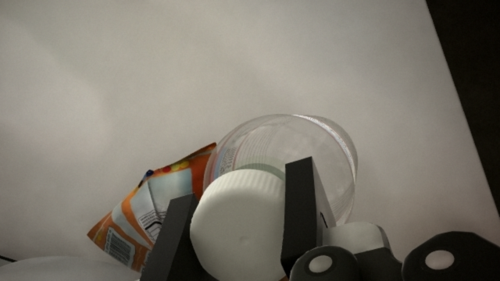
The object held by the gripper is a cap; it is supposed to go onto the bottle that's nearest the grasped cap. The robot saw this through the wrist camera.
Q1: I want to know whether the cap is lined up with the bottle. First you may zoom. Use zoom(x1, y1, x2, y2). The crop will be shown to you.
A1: zoom(160, 71, 370, 281)
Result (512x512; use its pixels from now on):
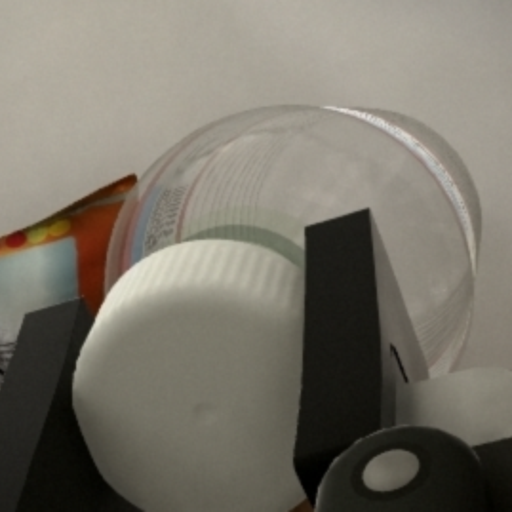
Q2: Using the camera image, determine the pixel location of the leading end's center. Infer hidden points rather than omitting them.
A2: (219, 362)
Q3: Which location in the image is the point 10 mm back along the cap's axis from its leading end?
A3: (206, 407)
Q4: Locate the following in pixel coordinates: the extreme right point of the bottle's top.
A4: (339, 330)
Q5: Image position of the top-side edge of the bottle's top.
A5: (236, 224)
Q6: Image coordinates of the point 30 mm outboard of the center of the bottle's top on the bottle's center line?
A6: (180, 370)
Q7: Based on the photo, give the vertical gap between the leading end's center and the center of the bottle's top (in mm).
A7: 38.4
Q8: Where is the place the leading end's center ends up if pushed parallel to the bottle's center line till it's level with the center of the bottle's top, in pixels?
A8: (283, 307)
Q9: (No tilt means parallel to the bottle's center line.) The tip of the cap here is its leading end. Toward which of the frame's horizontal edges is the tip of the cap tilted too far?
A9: Toward the top edge
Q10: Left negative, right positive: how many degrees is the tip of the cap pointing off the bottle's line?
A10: -5.4°
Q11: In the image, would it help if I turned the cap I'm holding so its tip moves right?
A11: Yes
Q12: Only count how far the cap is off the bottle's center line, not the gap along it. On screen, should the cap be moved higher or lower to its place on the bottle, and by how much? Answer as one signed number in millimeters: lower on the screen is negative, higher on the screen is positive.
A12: -2.9 mm
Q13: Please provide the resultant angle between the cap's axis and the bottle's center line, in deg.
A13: 15.9
